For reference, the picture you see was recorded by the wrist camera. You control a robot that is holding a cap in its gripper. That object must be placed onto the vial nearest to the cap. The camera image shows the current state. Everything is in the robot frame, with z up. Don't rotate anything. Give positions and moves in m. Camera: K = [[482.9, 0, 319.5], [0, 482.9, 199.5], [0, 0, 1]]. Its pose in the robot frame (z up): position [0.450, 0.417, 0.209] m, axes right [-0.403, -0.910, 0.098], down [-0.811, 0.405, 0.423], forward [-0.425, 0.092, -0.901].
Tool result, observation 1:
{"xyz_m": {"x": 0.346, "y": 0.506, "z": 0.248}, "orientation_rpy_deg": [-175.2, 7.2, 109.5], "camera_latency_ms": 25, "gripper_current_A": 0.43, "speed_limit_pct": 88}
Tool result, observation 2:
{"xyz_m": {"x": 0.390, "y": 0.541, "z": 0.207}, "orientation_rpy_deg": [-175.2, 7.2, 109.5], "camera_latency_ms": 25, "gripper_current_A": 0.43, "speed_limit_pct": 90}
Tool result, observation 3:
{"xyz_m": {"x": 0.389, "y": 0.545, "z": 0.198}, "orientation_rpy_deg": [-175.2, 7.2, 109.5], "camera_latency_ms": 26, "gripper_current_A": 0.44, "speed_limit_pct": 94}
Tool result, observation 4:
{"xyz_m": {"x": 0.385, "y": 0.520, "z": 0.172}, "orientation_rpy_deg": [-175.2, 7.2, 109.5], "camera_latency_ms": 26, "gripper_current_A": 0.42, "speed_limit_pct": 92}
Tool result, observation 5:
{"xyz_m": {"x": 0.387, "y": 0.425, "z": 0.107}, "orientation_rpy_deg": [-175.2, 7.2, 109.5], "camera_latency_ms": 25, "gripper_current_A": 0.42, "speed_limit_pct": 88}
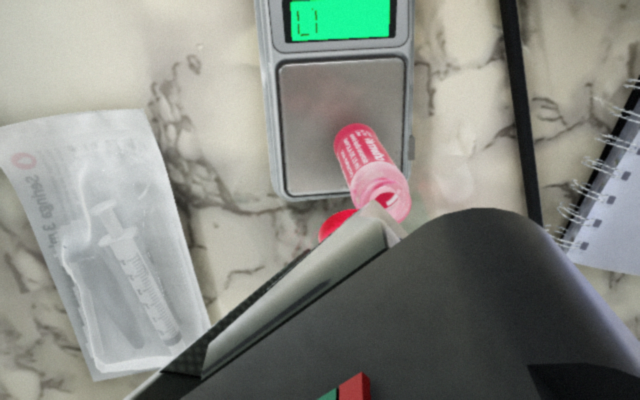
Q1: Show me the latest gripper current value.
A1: 0.42 A

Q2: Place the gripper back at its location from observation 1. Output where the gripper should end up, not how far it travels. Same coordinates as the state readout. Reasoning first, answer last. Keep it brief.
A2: Now at {"x": 0.387, "y": 0.425, "z": 0.107}
Move by {"x": -0.041, "y": 0.081, "z": 0.141}
x: 0.387 - 0.041 = 0.346
y: 0.425 + 0.081 = 0.506
z: 0.107 + 0.141 = 0.248
So: {"x": 0.346, "y": 0.506, "z": 0.248}
